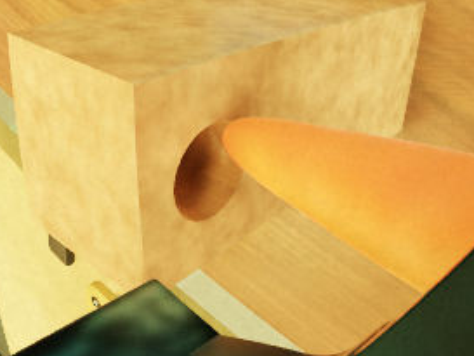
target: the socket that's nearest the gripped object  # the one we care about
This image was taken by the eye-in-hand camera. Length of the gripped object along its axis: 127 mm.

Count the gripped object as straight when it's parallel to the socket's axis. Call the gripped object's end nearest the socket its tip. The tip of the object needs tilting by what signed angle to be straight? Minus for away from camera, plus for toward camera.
-3°

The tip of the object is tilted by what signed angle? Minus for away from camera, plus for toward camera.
+3°

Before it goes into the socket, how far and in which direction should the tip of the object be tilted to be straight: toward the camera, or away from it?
3° away from the camera

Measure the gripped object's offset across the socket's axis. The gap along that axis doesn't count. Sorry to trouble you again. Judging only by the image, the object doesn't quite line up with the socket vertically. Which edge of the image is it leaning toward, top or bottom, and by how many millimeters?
Top, 7.4 mm

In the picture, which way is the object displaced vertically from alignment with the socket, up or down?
Up
